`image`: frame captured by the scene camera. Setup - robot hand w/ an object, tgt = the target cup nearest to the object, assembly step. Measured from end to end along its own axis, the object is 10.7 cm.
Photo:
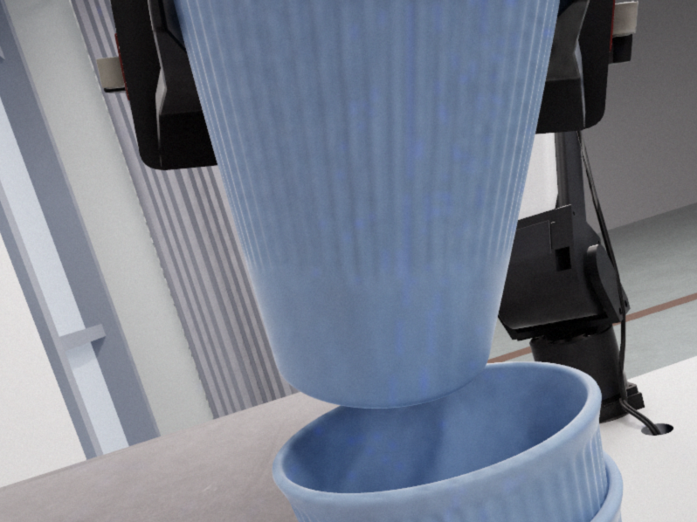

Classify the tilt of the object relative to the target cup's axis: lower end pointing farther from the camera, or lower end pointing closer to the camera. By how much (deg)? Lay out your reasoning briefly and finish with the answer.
If it were straight, the object would be seen about 79° from end-on
It's seen about 62° from end-on
Its tail end leans 79 - 62 = 17° closer to the camera, so its lower end points farther from the camera
=> 17° farther

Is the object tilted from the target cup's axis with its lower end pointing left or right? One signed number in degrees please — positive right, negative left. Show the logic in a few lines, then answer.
Lower end at [380, 352]
50 mm back along its center line: [372, 159]
If it were straight, that would be at [326, 167]
The difference has a component of 45.5 px right
At about 4.17 px/mm, that's 45.5 / 4.17 = 10.9 mm
Its tail end leans asin(10.9 / 50) = 13° that way, so its lower end points left
=> -13

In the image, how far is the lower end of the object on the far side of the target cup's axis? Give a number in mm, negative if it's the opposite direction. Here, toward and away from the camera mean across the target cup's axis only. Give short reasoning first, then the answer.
Lower end at [380, 352], target cup at [425, 416]
Gap along the axis ≈ 17.6 mm
Pushed straight in, it lands at [398, 413]
Its miss has a component of 9.7 px farther from the camera
Scale that way ≈ 1.17 px/mm
Offset = 9.7 / 1.17 = 8.3 mm
=> +8.3
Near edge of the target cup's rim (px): [448, 477]
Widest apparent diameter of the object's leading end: 212 px
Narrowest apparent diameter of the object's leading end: 100 px
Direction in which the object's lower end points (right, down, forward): [0.07, 0.90, 0.44]
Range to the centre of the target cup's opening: 14.9 cm
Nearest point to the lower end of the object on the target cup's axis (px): [406, 351]
